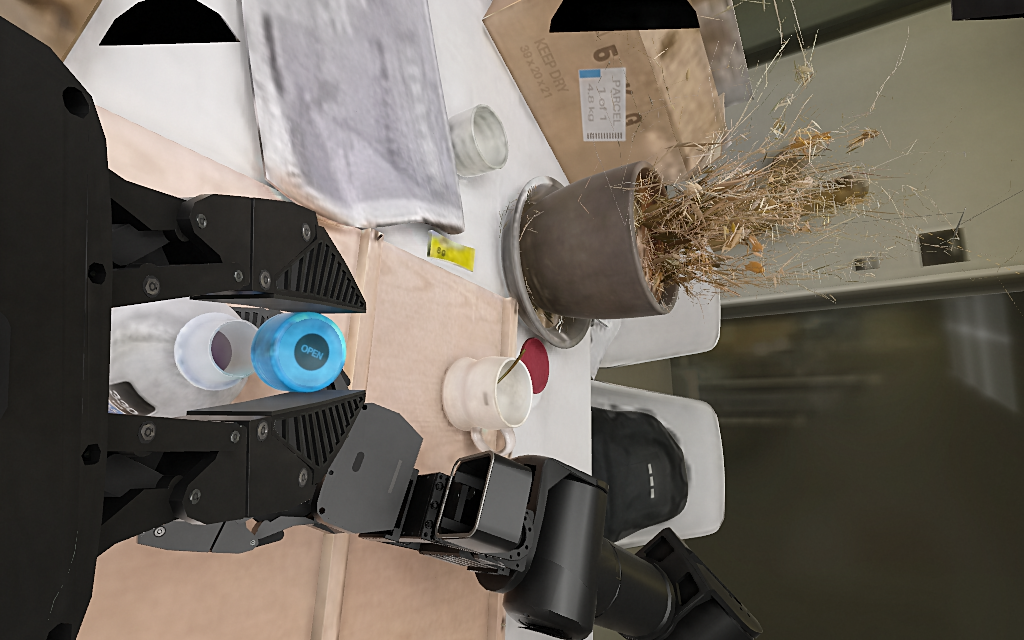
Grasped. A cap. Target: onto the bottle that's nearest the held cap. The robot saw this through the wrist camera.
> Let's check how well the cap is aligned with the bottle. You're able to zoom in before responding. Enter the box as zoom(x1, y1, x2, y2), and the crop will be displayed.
zoom(120, 240, 320, 440)
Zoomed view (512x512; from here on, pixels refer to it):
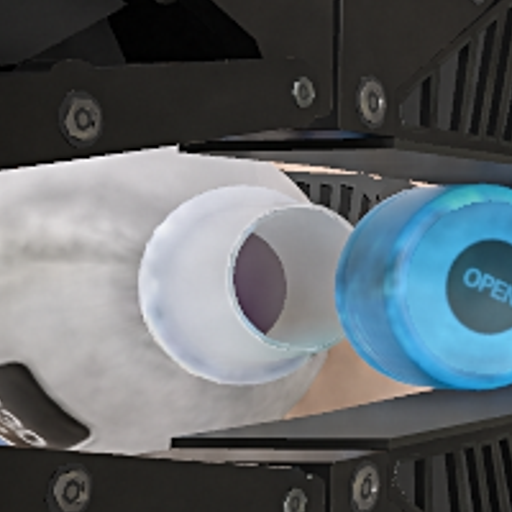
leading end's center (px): (436, 286)
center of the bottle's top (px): (301, 278)
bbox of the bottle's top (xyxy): [221, 201, 373, 355]
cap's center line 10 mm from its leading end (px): (468, 286)
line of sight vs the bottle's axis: 30°
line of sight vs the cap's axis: 26°
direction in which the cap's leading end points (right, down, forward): [-0.76, 0.03, 0.65]
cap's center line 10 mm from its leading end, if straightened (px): (476, 281)
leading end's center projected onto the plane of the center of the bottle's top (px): (336, 296)
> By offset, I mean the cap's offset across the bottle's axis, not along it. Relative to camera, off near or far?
Far
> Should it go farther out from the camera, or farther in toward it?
Farther in toward the camera, 6 mm.
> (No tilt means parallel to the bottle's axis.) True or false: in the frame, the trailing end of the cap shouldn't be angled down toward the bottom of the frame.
True
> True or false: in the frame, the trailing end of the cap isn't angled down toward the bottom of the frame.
False
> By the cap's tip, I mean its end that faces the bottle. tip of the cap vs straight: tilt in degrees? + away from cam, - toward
+9°
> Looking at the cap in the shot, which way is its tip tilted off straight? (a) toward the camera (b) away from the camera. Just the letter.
b
